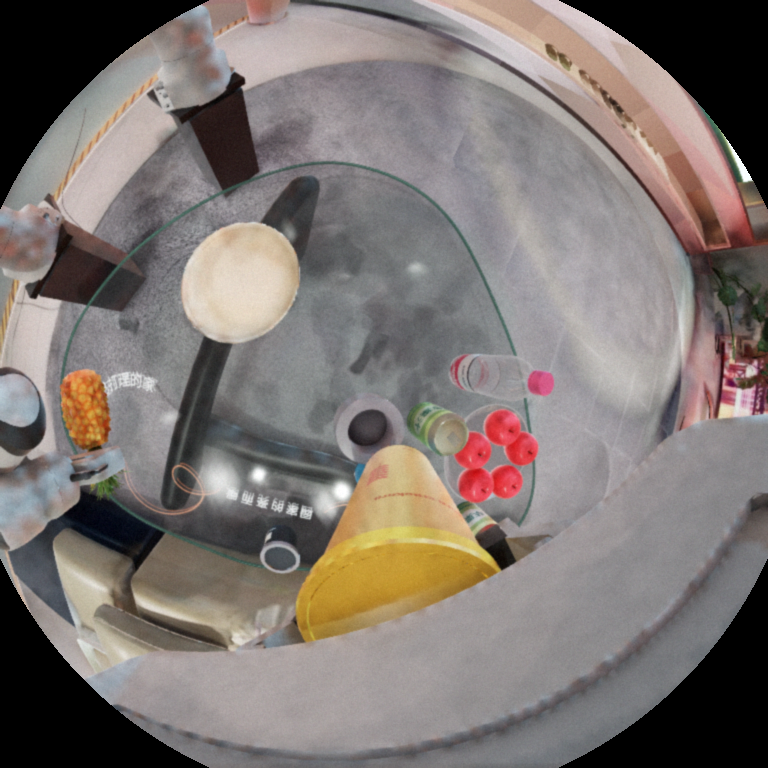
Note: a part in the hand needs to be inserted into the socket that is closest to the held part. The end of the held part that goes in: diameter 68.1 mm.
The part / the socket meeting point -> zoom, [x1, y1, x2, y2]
[290, 310, 700, 720]
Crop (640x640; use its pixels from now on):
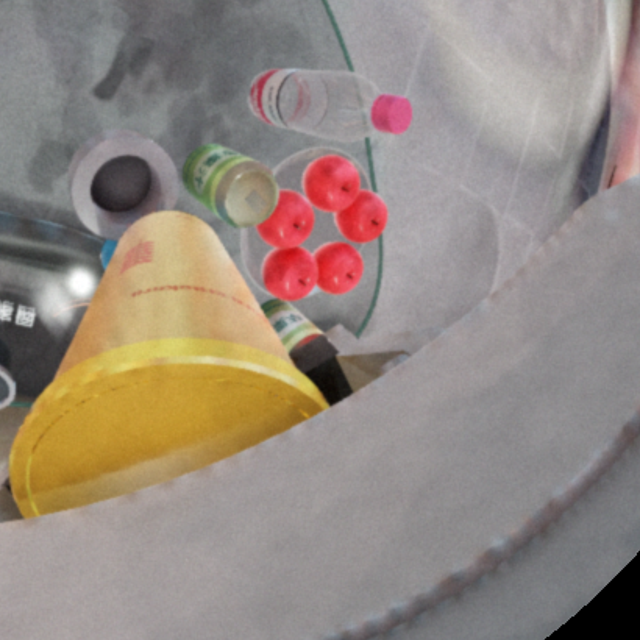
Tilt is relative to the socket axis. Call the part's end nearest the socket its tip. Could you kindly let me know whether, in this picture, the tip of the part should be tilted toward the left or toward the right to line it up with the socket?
The tip should be tilted toward the left.
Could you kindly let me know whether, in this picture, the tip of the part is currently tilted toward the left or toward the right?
The tip is tilted toward the right.
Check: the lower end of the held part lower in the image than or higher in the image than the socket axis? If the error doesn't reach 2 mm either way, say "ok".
Higher
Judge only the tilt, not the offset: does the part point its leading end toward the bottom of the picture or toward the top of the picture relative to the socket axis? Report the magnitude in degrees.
10.2 degrees down
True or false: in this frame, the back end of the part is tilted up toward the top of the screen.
True
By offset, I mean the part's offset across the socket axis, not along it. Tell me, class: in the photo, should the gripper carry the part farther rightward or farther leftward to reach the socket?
It should carry it farther rightward.
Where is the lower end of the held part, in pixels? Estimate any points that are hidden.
[169, 263]
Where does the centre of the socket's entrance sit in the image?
[126, 190]
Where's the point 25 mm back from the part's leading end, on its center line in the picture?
[170, 275]
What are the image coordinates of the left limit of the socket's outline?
[90, 192]
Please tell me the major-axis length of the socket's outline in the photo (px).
72
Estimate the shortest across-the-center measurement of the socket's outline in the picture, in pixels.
67
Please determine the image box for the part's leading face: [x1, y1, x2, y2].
[114, 210, 224, 314]
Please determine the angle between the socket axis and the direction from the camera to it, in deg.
19.4
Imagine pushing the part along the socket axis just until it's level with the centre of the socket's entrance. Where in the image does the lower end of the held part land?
[115, 187]
